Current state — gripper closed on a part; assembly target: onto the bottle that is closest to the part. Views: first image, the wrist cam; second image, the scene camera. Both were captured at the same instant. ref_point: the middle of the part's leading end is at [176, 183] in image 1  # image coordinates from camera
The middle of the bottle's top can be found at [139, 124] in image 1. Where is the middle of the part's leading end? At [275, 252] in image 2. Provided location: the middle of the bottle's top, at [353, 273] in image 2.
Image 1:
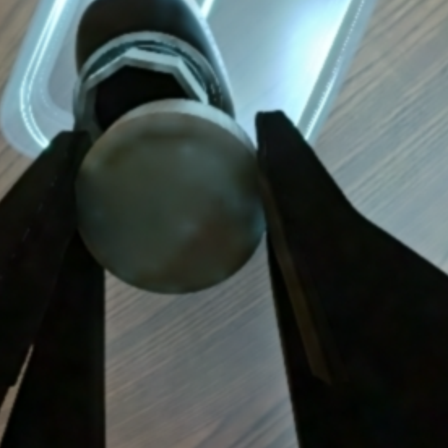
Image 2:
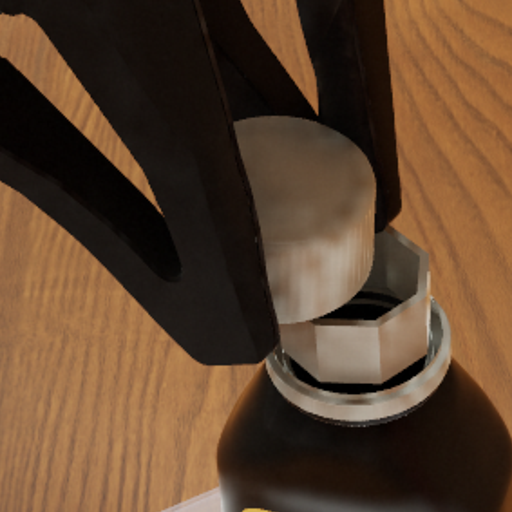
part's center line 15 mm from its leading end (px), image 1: [169, 207]
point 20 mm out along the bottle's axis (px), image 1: [124, 157]
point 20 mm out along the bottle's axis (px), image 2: [346, 172]
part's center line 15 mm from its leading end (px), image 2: [276, 179]
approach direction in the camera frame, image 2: [0.07, 0.73, 0.68]
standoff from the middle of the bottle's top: 3.9 mm
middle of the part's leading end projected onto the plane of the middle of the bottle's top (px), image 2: [277, 271]
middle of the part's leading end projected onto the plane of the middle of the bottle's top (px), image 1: [177, 176]
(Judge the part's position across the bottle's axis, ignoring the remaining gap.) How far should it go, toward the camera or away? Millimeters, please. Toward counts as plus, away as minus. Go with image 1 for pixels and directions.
+7.8 mm
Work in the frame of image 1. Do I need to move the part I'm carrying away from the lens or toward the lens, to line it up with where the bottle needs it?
I need to move it toward the lens.
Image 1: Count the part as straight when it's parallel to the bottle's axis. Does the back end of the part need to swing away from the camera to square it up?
Yes
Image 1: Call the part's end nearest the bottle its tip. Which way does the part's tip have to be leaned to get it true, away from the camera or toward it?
Toward
